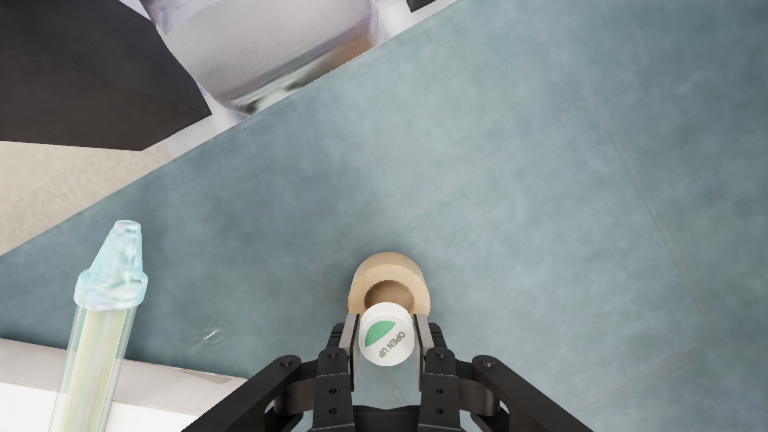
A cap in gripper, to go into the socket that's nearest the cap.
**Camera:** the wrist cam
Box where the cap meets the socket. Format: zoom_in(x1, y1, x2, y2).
zoom_in(320, 250, 460, 390)
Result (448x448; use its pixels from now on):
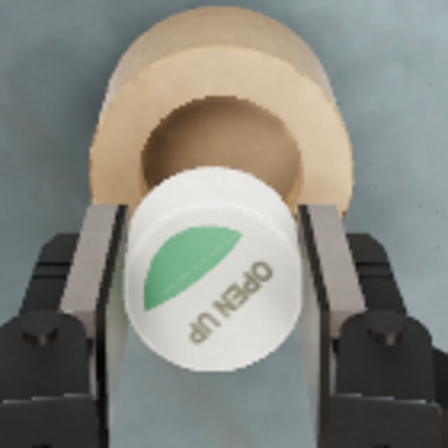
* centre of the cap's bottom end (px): [212, 249]
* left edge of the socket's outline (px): [138, 176]
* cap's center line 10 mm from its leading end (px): [213, 278]
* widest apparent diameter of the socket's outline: 165 px
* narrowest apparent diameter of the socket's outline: 155 px
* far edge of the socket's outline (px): [222, 252]
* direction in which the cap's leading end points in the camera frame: [-0.01, -0.14, 0.99]
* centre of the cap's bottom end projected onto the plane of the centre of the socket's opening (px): [212, 205]
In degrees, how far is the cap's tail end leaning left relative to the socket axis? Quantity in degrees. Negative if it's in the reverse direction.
-1
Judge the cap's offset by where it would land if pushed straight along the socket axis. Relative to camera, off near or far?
Far
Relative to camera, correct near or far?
Near
